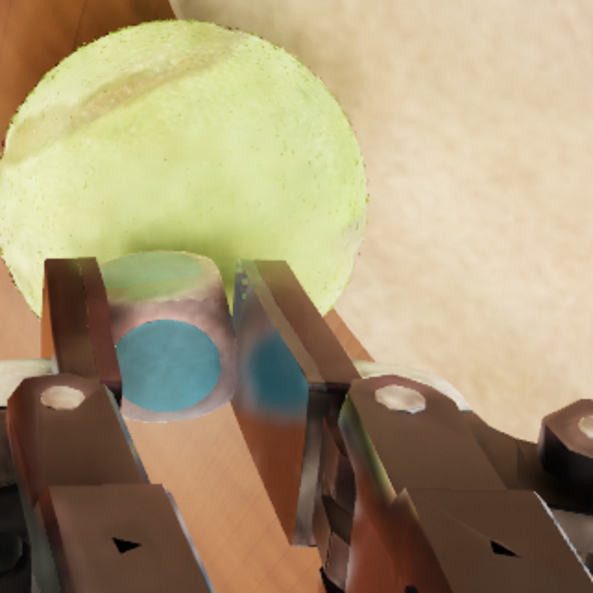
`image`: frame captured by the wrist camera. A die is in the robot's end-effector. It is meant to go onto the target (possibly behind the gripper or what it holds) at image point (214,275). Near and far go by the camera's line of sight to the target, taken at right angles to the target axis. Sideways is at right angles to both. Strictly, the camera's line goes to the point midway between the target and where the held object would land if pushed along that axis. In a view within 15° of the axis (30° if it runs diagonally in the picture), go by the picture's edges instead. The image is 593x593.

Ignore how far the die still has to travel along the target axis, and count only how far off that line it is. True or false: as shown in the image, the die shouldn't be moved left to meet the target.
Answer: True

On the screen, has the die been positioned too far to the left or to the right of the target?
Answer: It has been positioned too far to the left.

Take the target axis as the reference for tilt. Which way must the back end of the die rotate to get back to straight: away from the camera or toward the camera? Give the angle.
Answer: Away from the camera, 6°

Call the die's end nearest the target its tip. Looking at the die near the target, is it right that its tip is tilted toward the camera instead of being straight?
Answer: No
